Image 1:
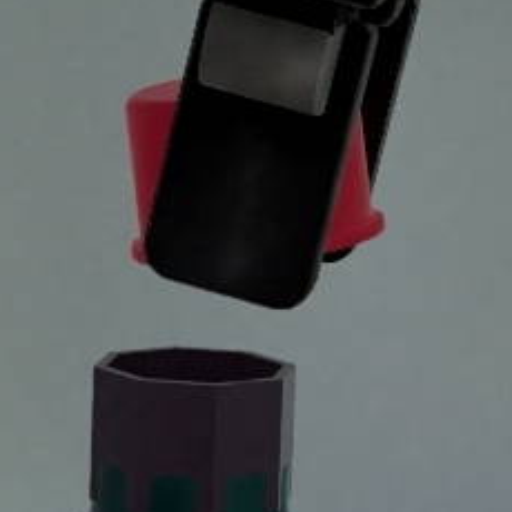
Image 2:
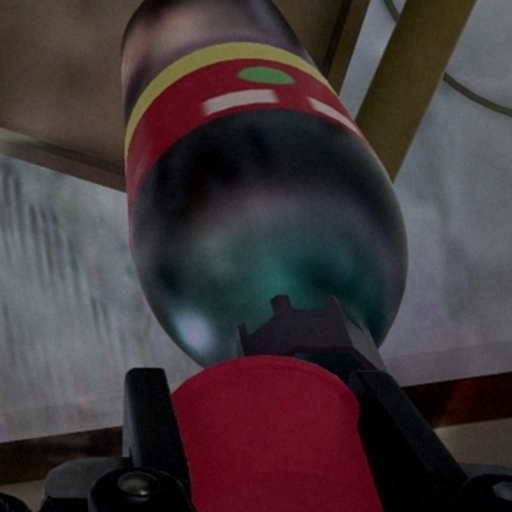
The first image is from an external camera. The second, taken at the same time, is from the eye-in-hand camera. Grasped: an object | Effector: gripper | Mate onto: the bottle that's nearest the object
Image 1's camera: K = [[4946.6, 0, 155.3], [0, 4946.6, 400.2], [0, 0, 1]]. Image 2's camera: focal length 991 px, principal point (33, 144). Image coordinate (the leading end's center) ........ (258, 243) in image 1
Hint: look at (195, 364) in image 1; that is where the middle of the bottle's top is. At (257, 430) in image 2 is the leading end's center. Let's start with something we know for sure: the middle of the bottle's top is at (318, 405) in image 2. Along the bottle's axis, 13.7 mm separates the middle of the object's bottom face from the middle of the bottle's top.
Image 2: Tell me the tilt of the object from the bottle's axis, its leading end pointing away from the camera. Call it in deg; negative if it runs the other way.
-9
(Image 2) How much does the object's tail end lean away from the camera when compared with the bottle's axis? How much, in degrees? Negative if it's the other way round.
9
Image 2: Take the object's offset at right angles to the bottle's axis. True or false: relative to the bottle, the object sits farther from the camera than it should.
False
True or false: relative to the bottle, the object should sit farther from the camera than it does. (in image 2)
True
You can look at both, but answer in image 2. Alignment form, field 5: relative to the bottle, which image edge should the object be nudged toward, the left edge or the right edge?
Right edge
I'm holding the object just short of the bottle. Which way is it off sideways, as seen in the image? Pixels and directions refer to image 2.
Left.
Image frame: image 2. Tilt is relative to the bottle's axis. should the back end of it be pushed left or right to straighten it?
right
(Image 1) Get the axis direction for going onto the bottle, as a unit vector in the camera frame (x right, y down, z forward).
[-0.04, 0.98, 0.21]
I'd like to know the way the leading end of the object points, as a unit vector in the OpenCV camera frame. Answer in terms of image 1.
[0.12, 0.98, 0.19]
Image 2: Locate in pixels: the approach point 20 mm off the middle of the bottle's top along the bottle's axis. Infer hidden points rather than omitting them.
(345, 484)
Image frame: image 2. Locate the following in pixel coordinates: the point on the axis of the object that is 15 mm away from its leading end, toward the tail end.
(273, 507)
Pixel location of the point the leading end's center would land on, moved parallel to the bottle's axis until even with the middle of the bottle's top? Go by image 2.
(245, 379)
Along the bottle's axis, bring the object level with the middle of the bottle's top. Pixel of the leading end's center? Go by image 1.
(254, 348)
